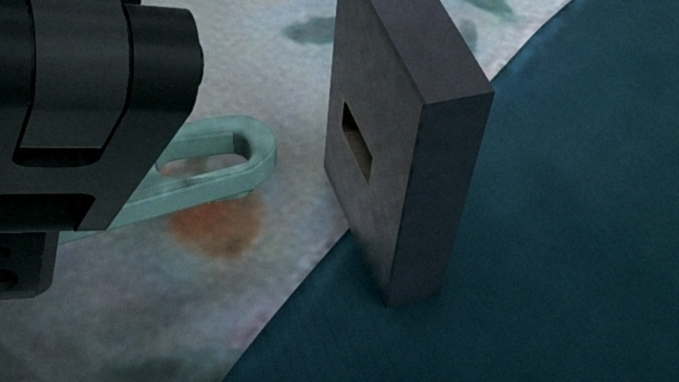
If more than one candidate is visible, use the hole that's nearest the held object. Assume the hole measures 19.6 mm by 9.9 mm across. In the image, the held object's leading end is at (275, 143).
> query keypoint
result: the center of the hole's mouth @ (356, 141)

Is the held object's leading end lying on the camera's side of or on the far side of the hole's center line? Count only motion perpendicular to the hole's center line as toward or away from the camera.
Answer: camera's side
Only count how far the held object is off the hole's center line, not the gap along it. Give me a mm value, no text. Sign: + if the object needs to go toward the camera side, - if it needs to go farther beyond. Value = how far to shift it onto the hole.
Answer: -4.0
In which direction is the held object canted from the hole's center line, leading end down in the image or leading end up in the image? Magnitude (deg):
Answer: 1° up
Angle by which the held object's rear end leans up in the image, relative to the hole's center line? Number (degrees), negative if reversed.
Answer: -1
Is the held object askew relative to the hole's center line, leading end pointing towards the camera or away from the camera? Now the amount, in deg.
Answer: 1° towards
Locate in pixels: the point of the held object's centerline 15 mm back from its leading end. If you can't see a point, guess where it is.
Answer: (209, 158)
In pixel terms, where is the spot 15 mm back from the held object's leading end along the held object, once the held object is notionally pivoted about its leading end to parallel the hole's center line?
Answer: (209, 156)
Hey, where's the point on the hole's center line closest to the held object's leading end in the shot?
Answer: (274, 157)
